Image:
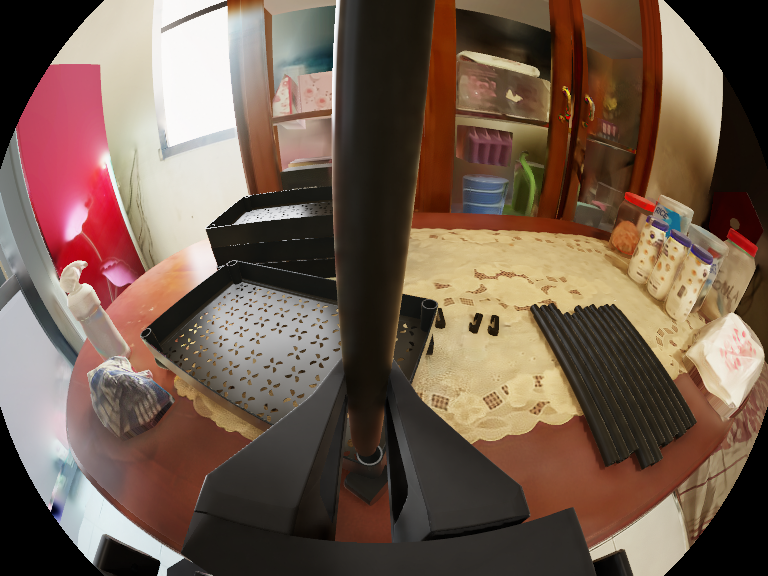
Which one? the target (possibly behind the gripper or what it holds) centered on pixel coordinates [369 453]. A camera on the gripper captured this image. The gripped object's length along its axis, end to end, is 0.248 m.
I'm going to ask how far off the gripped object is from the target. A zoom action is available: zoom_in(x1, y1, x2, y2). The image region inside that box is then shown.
zoom_in(320, 390, 420, 490)
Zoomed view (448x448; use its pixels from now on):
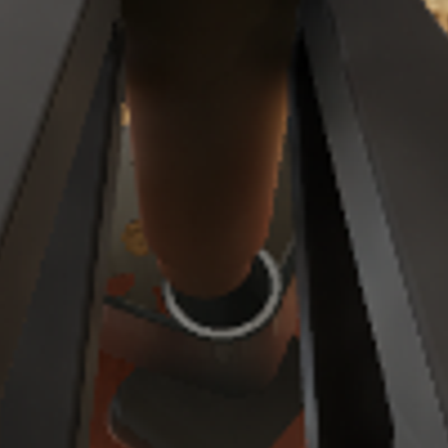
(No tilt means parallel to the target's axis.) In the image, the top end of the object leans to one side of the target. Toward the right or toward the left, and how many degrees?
Toward the right, 3°
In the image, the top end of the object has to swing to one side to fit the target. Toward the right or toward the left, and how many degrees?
Toward the left, 3°
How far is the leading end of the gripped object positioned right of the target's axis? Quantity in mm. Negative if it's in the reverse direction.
-1.7
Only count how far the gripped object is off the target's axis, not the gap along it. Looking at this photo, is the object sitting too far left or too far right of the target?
It's sitting too far left.
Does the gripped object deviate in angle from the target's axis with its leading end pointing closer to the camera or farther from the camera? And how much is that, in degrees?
Farther, 6 deg
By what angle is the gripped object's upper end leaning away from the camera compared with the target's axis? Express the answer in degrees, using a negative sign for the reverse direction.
-6
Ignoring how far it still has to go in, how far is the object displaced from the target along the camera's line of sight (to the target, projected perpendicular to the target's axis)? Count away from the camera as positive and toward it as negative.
+1.9 mm
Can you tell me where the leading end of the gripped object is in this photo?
(204, 255)
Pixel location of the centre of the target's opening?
(222, 285)
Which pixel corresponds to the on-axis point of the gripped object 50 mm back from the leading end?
(206, 125)
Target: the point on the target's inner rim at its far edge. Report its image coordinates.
(214, 244)
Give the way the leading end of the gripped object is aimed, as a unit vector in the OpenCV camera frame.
[-0.06, 0.76, 0.64]
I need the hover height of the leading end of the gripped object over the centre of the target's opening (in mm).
8.4 mm
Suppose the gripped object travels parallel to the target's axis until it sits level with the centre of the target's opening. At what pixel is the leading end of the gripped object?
(208, 275)
